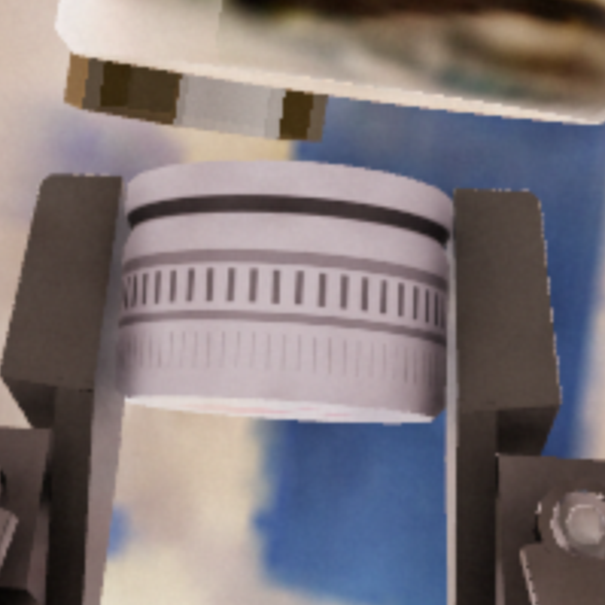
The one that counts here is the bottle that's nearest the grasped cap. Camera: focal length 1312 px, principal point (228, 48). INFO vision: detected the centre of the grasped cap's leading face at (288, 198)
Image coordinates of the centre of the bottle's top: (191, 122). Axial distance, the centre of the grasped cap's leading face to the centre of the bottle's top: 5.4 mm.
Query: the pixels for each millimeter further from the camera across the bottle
0.7
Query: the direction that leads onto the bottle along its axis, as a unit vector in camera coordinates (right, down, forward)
[0.16, -0.99, 0.01]
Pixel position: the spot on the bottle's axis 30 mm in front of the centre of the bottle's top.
(139, 449)
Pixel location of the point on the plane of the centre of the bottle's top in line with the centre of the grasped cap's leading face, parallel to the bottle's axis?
(297, 140)
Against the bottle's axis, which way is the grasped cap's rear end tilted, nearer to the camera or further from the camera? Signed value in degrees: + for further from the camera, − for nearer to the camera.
-18
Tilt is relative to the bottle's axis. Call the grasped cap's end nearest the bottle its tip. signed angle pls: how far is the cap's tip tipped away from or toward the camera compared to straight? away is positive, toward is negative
+18°
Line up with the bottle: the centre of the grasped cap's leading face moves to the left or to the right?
left
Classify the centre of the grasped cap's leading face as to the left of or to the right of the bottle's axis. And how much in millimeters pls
9.8 mm right
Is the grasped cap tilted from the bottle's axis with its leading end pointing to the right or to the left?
left
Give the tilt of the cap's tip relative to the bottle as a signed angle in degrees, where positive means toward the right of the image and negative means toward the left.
-5°
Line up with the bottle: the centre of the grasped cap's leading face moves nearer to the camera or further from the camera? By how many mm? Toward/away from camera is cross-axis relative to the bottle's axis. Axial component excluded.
Hard to tell from this view: somewhere between 4.0 mm nearer and 14.0 mm further. A closer look or another angle would help.
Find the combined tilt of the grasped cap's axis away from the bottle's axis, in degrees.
19
